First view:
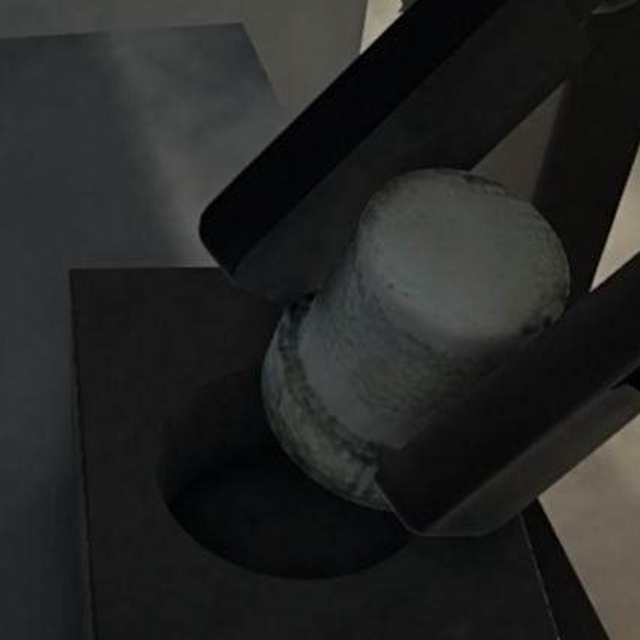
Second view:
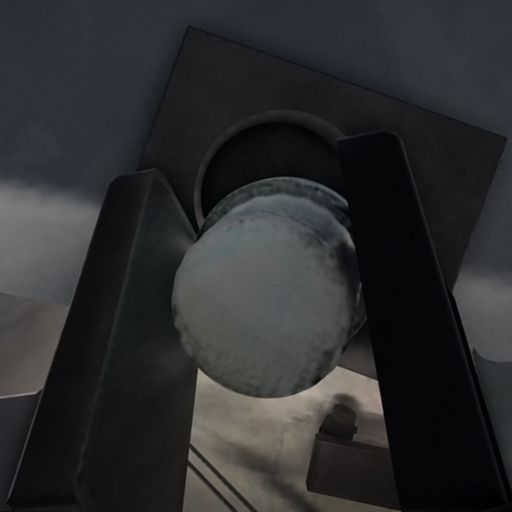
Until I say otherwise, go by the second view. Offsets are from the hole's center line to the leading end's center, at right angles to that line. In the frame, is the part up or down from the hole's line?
It's down from the line in the frame.
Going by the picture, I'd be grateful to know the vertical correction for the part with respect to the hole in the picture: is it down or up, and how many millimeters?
Up, 9.3 mm
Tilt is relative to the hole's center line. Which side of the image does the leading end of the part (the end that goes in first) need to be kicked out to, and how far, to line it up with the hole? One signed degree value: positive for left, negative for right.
12°
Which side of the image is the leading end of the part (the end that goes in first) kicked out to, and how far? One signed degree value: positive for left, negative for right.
-12°
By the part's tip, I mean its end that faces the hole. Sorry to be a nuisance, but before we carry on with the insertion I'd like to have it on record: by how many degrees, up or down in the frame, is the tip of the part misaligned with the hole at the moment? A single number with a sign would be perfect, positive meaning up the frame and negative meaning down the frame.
+4°
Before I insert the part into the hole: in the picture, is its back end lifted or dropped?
Dropped
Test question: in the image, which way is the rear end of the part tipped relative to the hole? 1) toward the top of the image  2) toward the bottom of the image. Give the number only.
2
